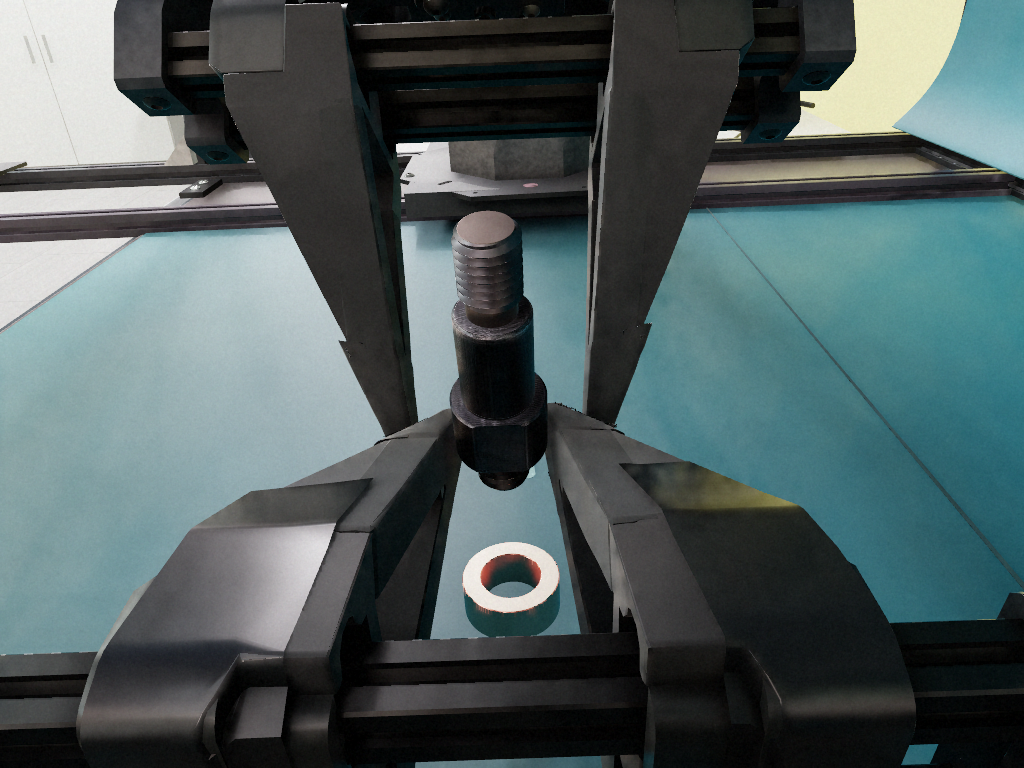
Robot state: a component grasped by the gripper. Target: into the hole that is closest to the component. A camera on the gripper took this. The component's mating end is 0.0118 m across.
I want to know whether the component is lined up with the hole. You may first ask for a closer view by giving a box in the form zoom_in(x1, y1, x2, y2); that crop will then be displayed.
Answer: zoom_in(280, 290, 670, 680)
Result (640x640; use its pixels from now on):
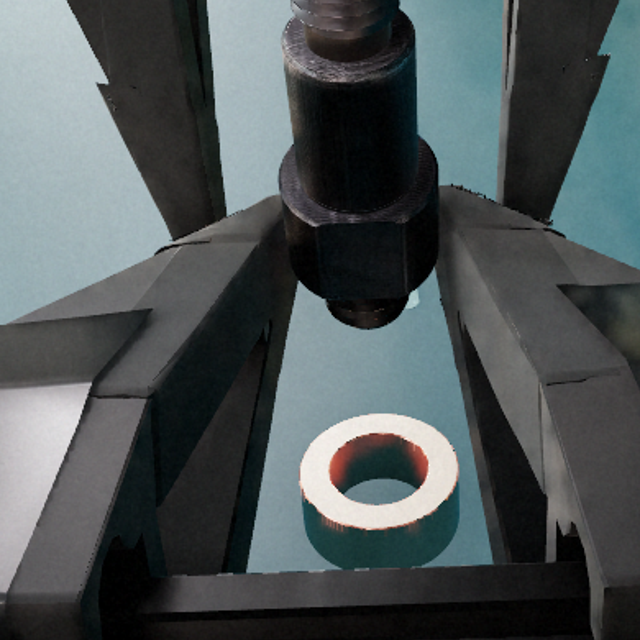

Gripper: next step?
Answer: Swing the component's top 16 deg away from the viewer, pivoting on its bottom. Shift the component 2.4 mm away from the viewer. Then guide it straight in.

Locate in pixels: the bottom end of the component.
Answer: [366, 300]

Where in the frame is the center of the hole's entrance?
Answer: [378, 467]

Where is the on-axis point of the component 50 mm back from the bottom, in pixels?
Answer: [345, 24]

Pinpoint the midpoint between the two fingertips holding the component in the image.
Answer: [364, 223]

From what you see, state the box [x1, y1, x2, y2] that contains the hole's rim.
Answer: [329, 433, 427, 504]

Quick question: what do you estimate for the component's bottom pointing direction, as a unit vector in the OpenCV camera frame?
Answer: [0.04, 0.70, 0.72]

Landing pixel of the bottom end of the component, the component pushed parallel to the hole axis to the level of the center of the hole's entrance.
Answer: [377, 478]
